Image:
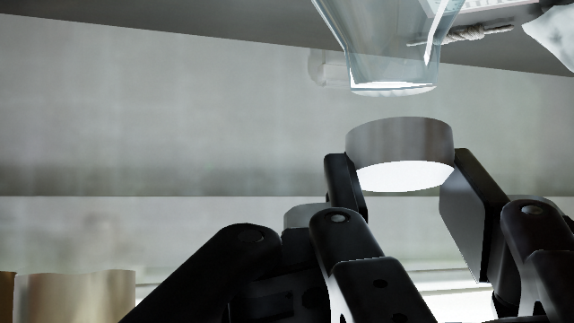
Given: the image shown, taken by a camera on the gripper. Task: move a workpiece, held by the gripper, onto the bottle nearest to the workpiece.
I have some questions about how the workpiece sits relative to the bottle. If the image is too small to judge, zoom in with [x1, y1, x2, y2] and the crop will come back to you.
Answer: [310, 20, 510, 220]
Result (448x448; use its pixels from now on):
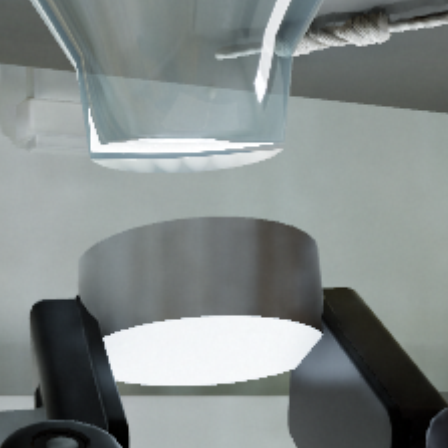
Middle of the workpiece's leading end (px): (195, 261)
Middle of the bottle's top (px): (186, 151)
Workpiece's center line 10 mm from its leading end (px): (201, 338)
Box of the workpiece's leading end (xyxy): [77, 216, 318, 300]
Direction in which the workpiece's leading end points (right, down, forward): [-0.01, -0.95, 0.31]
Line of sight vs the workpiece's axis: 70°
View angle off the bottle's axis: 77°
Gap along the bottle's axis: 15.3 mm
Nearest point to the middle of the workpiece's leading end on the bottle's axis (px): (190, 268)
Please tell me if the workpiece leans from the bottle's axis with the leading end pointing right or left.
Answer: Left
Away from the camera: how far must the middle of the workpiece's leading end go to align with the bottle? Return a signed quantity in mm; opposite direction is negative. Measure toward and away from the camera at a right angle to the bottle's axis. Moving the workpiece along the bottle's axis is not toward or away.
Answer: +5.3
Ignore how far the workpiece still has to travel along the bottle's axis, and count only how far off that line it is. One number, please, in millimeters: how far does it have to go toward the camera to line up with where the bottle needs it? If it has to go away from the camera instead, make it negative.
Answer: -5.3 mm
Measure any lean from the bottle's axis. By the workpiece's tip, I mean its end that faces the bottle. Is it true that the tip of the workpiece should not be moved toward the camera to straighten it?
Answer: No
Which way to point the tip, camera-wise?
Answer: Toward the camera.
